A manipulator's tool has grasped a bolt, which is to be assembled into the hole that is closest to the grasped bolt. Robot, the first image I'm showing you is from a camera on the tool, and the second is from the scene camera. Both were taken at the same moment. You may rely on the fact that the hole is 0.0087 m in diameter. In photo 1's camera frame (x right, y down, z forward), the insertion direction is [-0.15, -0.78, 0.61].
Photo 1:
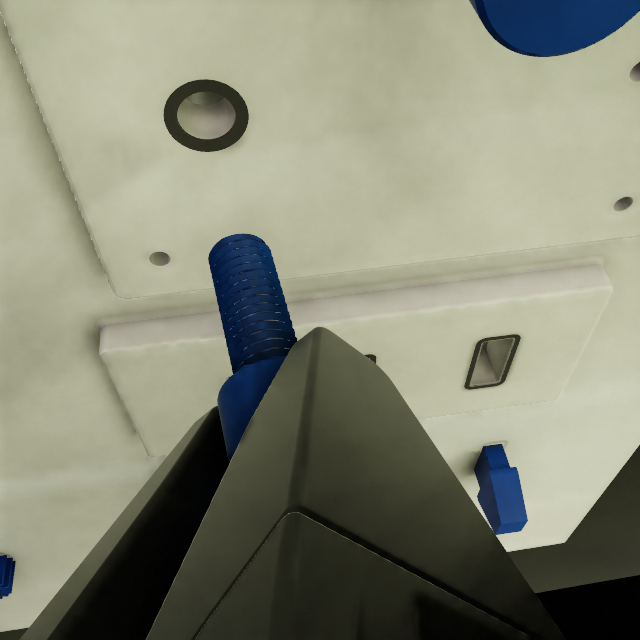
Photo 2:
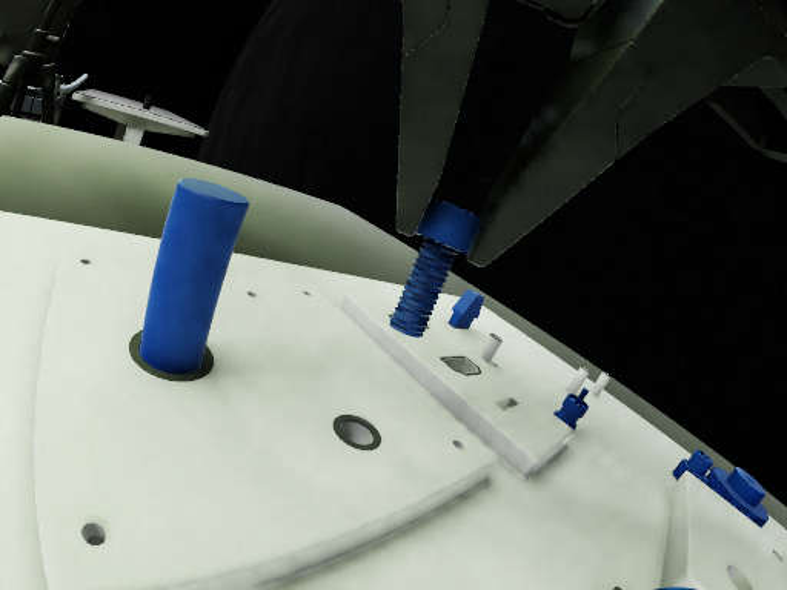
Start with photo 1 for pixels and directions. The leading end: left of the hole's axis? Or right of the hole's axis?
Right
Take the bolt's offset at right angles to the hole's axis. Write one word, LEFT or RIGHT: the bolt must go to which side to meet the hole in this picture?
LEFT
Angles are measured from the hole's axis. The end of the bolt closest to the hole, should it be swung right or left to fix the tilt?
It should be swung right.
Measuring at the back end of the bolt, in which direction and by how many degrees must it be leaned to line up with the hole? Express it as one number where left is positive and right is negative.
+6°
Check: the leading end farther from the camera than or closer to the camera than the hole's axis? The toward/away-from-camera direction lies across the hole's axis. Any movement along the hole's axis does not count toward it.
Farther
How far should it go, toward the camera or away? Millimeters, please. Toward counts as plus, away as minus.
+1.6 mm
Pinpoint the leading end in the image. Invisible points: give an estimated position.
[239, 255]
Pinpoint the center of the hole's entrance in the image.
[206, 117]
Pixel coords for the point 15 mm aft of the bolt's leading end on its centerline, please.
[263, 349]
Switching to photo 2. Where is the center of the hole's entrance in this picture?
[357, 431]
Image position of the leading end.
[405, 329]
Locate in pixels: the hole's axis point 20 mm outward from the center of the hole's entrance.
[392, 366]
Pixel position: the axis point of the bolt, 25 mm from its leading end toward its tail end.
[449, 223]
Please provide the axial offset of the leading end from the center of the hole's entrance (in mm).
28.0 mm
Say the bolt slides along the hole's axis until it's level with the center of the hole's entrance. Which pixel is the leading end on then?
[356, 423]
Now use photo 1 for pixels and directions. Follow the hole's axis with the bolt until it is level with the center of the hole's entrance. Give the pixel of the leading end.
[226, 125]
